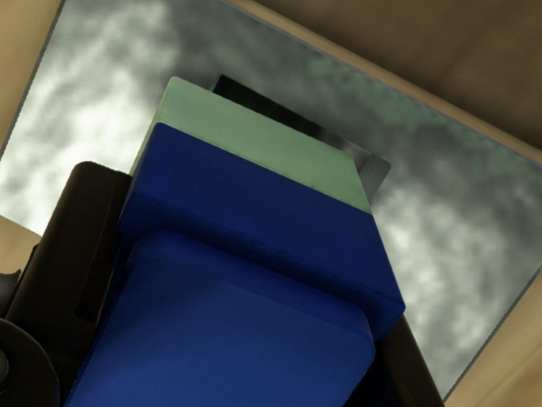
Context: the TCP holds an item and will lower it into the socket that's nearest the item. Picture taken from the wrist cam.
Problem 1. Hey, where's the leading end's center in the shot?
[222, 198]
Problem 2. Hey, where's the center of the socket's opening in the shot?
[260, 200]
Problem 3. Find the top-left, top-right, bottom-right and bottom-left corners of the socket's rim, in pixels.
[218, 71], [394, 163], [299, 318], [136, 235]
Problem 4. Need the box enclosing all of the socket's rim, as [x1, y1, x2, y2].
[136, 71, 394, 318]
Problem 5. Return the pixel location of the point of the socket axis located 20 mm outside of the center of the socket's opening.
[251, 245]
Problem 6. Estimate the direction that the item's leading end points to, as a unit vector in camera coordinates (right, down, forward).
[0.02, -0.40, 0.91]
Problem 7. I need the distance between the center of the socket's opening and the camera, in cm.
12.2 cm
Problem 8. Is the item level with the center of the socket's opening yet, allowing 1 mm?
No
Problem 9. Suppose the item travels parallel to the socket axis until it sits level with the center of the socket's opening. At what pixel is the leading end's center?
[227, 184]
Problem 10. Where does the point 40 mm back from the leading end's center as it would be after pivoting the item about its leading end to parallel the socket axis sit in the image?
[180, 318]
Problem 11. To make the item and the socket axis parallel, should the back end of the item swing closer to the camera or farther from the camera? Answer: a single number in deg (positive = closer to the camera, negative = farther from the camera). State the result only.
6
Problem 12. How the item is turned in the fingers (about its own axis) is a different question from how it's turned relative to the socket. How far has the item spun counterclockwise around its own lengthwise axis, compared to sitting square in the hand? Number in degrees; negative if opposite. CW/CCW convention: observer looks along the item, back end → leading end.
-1
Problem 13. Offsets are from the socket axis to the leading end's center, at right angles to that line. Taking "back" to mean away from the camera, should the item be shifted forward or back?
back
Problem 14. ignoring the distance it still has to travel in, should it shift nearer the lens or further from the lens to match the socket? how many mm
further from the lens, 1.2 mm
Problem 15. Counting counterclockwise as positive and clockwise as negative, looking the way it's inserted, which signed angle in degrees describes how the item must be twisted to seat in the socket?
-2°
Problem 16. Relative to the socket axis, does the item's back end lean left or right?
Right
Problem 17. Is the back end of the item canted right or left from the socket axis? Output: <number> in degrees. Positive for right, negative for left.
7
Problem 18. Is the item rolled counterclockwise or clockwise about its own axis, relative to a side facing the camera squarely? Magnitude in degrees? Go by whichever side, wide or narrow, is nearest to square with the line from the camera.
Clockwise, 23°
